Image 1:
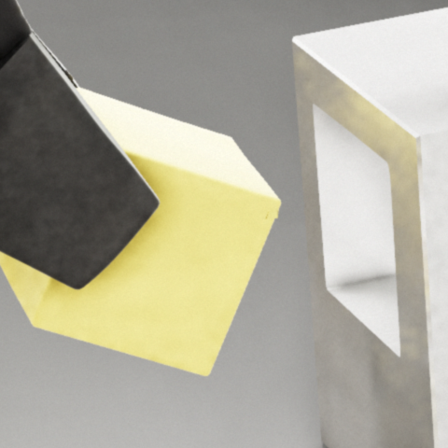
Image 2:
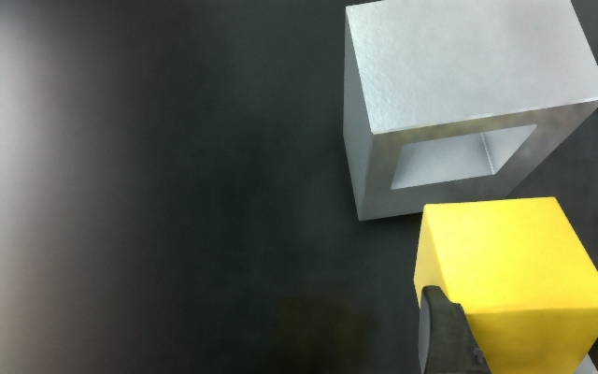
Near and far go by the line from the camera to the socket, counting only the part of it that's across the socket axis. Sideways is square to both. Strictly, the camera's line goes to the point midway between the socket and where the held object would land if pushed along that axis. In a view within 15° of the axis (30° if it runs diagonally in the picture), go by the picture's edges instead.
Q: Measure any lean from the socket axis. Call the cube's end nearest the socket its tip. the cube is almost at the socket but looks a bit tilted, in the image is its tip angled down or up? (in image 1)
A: its tip is angled down.
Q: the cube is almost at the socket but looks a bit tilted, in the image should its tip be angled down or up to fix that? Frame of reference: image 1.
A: its tip should be angled up.
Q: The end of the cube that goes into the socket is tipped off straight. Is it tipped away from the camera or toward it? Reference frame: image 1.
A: away
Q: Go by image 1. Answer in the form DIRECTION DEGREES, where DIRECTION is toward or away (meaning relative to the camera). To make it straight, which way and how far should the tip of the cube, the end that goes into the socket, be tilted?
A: toward 6.8
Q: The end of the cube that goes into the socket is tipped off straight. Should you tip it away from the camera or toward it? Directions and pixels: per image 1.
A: toward
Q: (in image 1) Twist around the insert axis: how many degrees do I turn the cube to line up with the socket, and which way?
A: 2.0°, counterclockwise
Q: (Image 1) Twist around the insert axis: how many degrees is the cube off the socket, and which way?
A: 2.0°, clockwise
